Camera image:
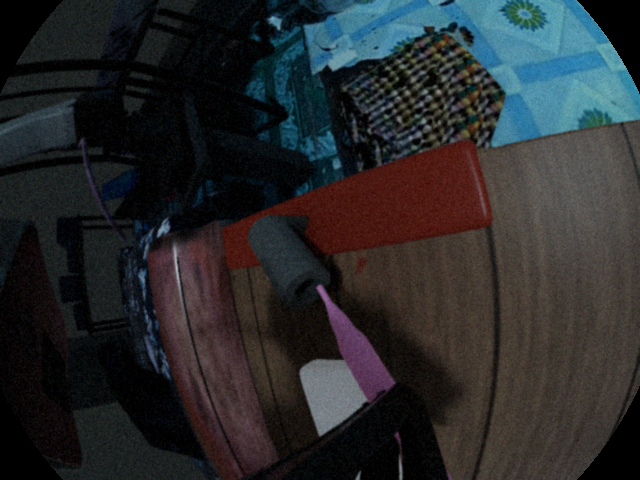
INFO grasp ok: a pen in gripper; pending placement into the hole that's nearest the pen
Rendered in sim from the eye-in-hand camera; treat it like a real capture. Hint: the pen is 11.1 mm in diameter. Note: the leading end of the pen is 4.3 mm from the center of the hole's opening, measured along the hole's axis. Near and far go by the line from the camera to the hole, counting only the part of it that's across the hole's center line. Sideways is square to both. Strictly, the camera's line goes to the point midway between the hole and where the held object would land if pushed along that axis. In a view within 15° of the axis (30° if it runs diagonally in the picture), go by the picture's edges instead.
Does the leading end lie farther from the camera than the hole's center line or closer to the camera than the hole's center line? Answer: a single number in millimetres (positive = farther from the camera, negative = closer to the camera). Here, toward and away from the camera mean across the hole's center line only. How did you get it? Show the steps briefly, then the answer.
Leading end at [319, 286], hole at [307, 289]
Gap along the axis ≈ 4.3 mm
Pushed straight in, it lands at [314, 280]
Its miss has a component of 3.0 px closer to the camera
Scale that way ≈ 1.26 px/mm
Offset = 3.0 / 1.26 = 2.4 mm
Answer: -2.4

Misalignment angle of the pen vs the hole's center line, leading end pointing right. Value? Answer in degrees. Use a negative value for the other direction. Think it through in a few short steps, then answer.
Leading end at [319, 286]
50 mm back along its center line: [379, 389]
If it were straight, that would be at [394, 379]
The difference has a component of 18.0 px left
At about 2.91 px/mm, that's 18.0 / 2.91 = 6.2 mm
Its rear end leans asin(6.2 / 50) = 7° that way, so its leading end points right
Answer: 7

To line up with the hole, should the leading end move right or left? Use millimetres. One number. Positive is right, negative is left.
-5.0
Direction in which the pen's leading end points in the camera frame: [-0.41, -0.62, 0.67]
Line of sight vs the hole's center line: 56°
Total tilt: 7°
